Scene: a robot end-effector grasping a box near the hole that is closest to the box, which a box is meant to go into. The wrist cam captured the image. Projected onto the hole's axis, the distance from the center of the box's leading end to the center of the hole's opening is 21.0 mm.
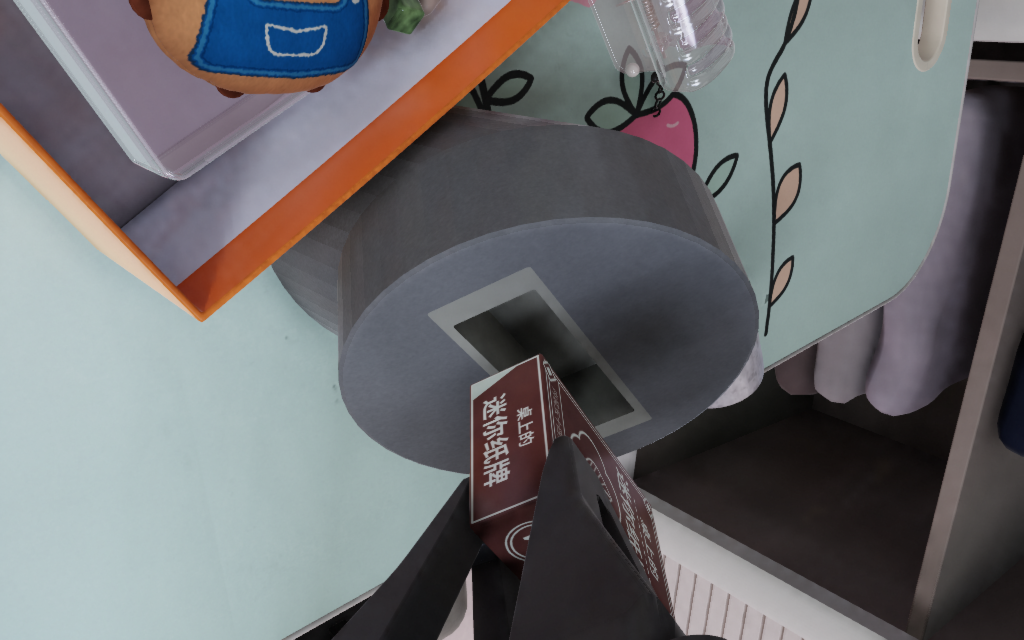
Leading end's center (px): [566, 448]
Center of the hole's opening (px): [552, 372]
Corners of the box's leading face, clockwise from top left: [468, 384], [541, 351], [651, 504], [587, 529]
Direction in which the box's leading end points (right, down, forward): [-0.04, -0.61, 0.79]
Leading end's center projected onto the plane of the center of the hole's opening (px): [551, 379]
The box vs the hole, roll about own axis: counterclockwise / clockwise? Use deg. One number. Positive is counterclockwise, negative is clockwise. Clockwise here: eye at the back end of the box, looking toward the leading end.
1
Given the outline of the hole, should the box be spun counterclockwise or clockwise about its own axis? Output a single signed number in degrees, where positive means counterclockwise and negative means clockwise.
-1
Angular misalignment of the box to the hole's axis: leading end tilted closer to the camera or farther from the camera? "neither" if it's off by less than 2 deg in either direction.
Farther
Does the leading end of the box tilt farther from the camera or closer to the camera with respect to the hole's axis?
Farther
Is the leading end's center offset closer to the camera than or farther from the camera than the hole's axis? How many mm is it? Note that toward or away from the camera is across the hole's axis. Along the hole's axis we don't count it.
3.2 mm farther
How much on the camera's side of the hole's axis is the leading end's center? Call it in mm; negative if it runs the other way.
-3.2
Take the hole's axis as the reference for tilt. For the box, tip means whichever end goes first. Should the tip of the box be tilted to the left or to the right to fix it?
The tip should be tilted to the left.
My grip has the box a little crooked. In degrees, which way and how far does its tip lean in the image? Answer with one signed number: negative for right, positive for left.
-4°
